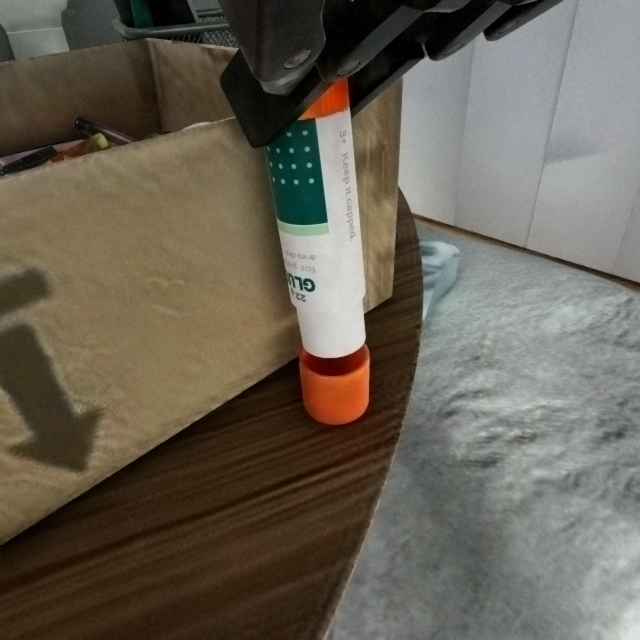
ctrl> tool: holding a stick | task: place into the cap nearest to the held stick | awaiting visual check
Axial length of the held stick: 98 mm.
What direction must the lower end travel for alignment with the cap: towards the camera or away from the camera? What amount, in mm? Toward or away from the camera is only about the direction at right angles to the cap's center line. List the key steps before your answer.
Lower end at (334, 339), cap at (333, 354)
Gap along the axis ≈ 4.5 mm
Pushed straight in, it lands at (334, 348)
Its miss has a component of 5.4 px away from the camera
Scale that way ≈ 1.72 px/mm
Offset = 5.4 / 1.72 = 3.1 mm
So: Towards, 3.1 mm
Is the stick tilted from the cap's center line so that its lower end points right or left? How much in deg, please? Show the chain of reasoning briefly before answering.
Lower end at (334, 339)
50 mm back along its center line: (317, 210)
If it were straight, that would be at (327, 214)
The difference has a component of 10.8 px left
At about 3.17 px/mm, that's 10.8 / 3.17 = 3.4 mm
Its upper end leans asin(3.4 / 50) = 4° that way, so its lower end points right
So: Right, 4 degrees
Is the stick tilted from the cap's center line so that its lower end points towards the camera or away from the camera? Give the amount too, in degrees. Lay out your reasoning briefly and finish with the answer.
If it were straight, the stick would be seen about 51° from end-on
It's seen about 56° from end-on
Its upper end leans 56 - 51 = 5° away from the camera, so its lower end points towards the camera
So: Towards, 5 degrees
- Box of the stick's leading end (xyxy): [302, 322, 365, 357]
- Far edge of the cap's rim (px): (332, 333)
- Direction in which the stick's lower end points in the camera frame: [0.12, 0.84, 0.52]
